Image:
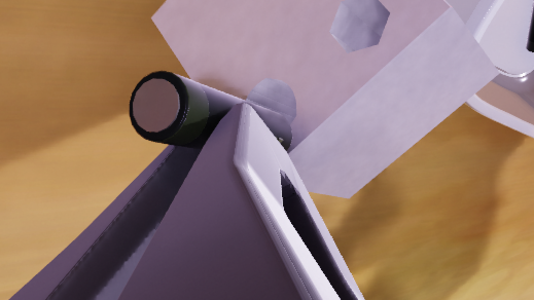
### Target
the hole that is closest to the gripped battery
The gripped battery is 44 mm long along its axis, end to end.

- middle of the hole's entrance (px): (269, 108)
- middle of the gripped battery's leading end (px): (272, 137)
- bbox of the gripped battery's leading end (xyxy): [250, 113, 294, 160]
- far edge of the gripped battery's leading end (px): (252, 129)
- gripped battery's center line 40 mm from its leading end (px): (169, 109)
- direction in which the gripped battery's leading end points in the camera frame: [0.42, 0.08, 0.90]
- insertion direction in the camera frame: [0.53, 0.13, 0.84]
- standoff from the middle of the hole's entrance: 0.16 cm
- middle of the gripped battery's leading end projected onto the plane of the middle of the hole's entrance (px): (276, 138)
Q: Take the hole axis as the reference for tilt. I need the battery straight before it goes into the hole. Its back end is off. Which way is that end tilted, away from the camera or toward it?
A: Toward the camera.
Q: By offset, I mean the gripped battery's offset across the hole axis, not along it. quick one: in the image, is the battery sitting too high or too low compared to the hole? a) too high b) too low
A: b
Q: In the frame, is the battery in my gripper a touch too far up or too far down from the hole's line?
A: down
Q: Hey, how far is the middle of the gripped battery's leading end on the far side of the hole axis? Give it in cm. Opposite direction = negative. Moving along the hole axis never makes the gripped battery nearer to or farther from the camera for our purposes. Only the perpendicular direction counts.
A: -0.40
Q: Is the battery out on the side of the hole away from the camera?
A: No
